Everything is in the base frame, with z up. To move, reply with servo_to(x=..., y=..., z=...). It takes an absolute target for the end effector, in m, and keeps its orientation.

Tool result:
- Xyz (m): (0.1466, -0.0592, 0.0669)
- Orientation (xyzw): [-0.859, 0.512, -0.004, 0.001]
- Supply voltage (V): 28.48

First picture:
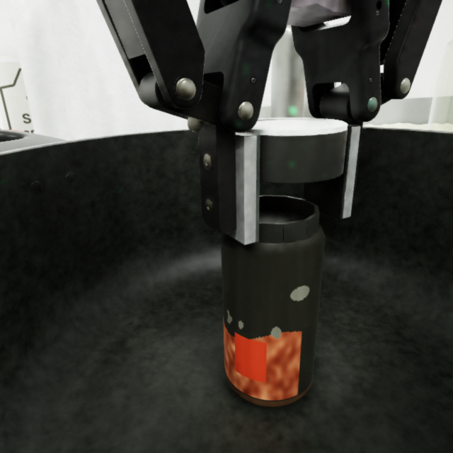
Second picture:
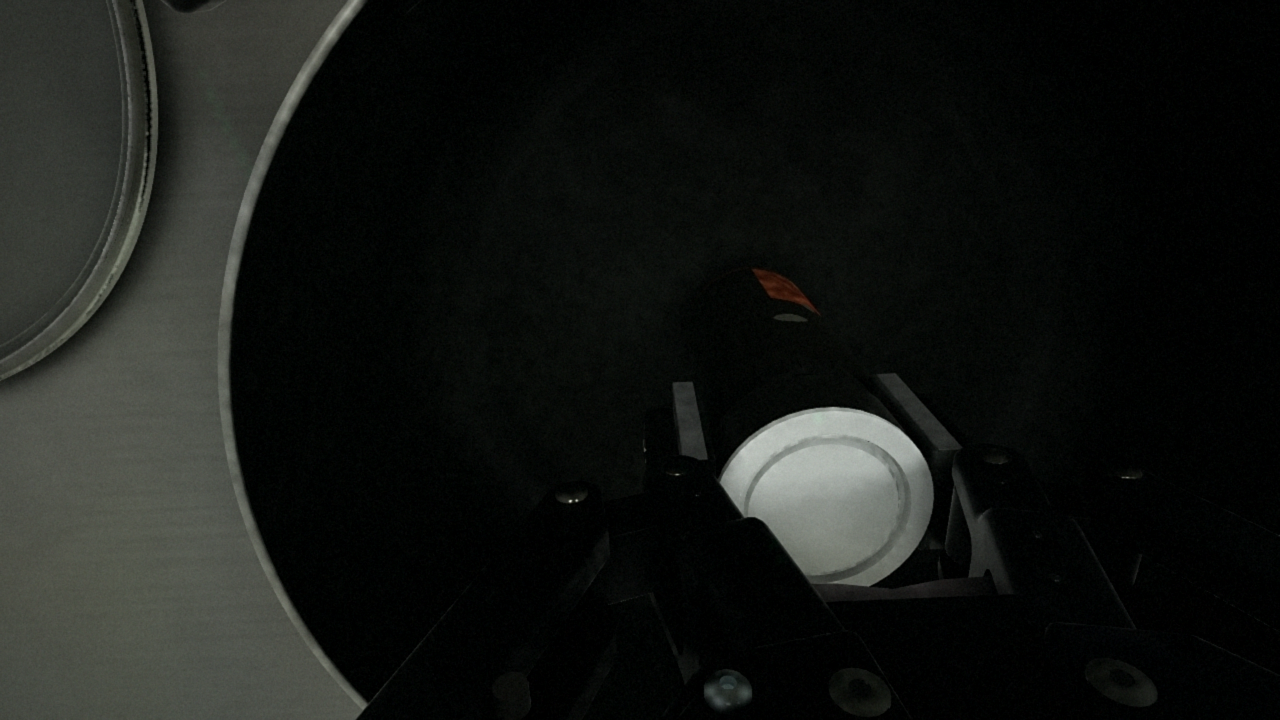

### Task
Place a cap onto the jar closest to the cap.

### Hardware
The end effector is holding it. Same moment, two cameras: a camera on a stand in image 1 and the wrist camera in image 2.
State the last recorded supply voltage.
28.48 V
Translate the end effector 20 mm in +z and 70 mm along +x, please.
servo_to(x=0.2166, y=-0.0592, z=0.0869)
